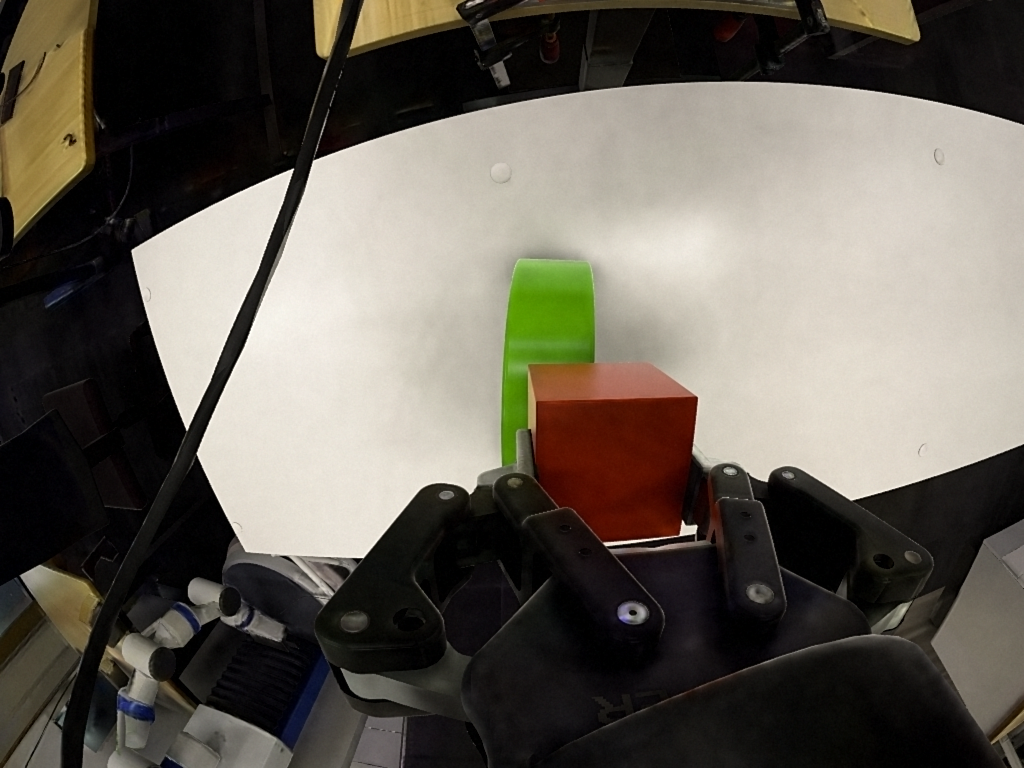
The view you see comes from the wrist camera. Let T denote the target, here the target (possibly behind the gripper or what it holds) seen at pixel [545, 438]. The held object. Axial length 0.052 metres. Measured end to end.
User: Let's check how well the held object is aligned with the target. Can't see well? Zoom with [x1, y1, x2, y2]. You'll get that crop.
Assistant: [430, 280, 730, 580]
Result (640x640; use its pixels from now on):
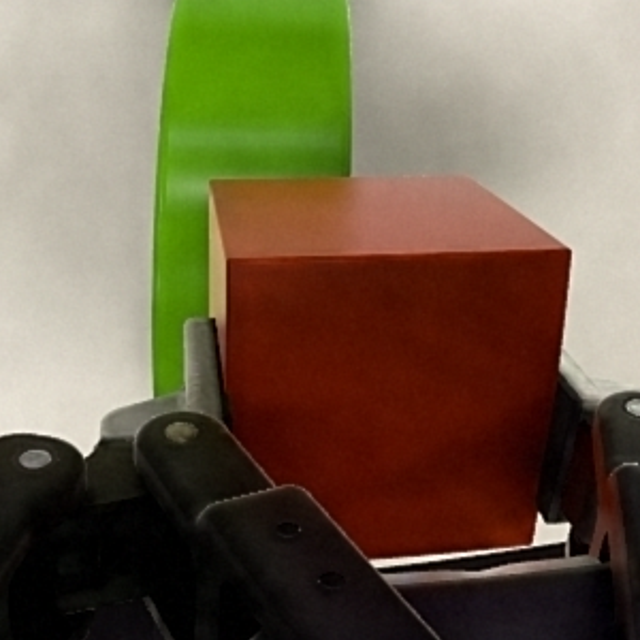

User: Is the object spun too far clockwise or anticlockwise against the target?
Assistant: anticlockwise

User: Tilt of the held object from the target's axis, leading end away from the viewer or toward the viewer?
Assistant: away

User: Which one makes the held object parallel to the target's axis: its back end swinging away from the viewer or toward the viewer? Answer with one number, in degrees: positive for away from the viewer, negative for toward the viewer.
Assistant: 7

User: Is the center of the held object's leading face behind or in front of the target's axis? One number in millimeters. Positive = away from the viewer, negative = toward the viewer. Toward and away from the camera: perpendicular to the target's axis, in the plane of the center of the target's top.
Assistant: -12.8

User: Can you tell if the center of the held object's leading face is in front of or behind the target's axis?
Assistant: in front

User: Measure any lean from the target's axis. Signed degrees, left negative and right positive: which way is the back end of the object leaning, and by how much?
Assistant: +7°

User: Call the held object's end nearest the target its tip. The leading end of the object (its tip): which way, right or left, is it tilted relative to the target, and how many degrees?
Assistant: Left, 7°
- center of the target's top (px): (246, 338)
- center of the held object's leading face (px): (337, 302)
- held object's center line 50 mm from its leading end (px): (393, 413)
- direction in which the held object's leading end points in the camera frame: [-0.01, -0.25, 0.97]
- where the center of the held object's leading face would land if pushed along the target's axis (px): (335, 282)
